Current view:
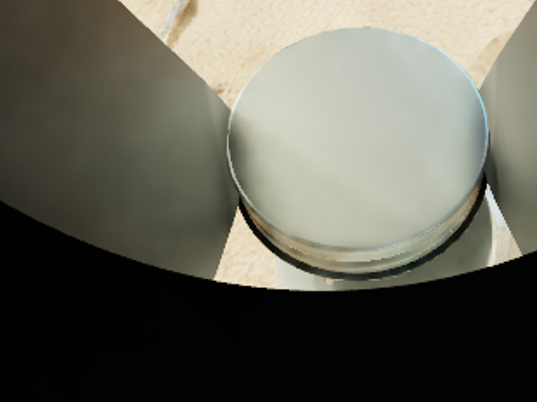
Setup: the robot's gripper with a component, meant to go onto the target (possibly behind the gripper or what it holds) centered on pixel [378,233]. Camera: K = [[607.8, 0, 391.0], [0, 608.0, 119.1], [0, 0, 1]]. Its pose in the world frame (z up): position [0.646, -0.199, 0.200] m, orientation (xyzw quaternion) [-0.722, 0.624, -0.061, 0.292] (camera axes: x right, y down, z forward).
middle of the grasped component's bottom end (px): x=361, y=157
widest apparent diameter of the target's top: 231 px
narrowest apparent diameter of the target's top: 206 px

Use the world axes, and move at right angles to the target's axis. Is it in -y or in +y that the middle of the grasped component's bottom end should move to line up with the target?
-y
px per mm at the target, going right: 5.7
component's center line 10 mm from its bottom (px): x=357, y=126
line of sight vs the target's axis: 27°
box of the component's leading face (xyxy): [233, 58, 488, 281]
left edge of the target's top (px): x=273, y=244

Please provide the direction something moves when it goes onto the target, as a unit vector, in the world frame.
[0.00, 0.00, -1.00]
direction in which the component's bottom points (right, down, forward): [0.01, 0.54, 0.84]
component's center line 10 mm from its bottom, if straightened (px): x=341, y=129
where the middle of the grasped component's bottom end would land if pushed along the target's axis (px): x=371, y=172

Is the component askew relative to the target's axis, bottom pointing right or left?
left

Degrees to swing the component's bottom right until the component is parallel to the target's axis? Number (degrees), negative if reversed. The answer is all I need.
+15

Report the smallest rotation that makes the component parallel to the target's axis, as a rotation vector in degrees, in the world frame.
[-15, -5, 0]
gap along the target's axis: 6.2 mm

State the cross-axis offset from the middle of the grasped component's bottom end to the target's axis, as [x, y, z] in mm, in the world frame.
[-11.2, -3.9, 0.0]

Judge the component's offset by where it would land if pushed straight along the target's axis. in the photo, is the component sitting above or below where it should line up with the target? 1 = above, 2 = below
1

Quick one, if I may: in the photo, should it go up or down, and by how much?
Down, 11.7 mm
